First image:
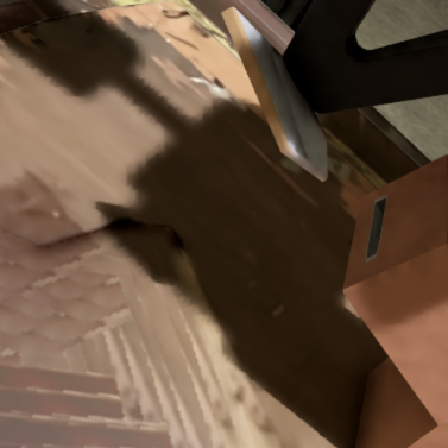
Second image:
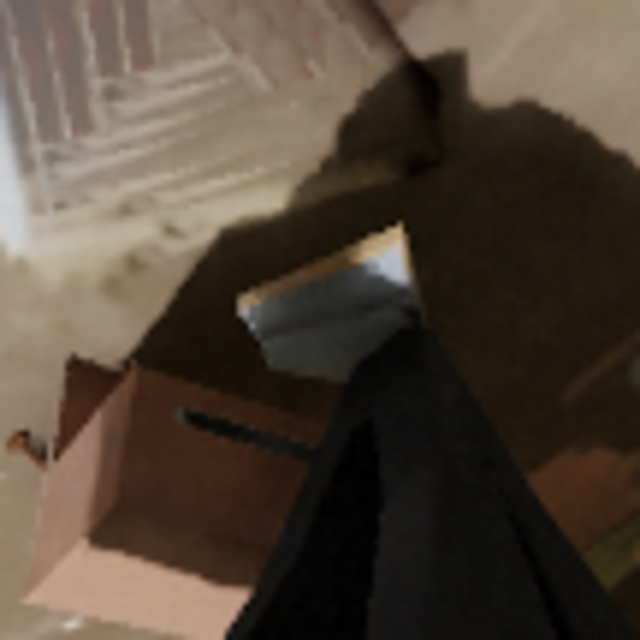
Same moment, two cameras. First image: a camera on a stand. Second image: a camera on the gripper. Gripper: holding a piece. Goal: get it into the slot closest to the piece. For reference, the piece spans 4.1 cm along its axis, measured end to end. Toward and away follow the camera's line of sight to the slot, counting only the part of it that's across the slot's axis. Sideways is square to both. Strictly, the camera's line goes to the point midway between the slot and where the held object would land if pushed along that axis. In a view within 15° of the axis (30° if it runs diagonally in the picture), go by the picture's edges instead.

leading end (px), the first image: (326, 171)
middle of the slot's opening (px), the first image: (376, 226)
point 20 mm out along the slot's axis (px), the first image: (330, 156)
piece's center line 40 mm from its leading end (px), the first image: (230, 16)
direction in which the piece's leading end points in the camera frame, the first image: [0.51, 0.70, 0.50]
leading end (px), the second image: (292, 372)
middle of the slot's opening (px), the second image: (258, 438)
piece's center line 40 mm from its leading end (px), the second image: (392, 237)
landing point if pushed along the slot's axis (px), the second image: (237, 425)
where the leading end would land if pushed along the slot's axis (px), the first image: (370, 236)

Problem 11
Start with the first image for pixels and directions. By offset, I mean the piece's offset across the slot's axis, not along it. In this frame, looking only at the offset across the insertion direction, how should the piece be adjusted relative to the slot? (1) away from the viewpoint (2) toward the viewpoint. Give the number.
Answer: 1

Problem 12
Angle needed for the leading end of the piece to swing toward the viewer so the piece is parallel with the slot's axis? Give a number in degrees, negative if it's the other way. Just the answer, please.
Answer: +11

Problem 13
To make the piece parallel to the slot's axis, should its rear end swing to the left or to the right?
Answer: left

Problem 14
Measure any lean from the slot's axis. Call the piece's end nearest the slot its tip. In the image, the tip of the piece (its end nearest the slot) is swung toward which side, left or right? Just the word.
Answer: left

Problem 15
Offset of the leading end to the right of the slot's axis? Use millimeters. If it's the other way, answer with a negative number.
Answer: -2.4

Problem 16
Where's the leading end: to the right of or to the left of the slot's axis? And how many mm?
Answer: left, 2.4 mm
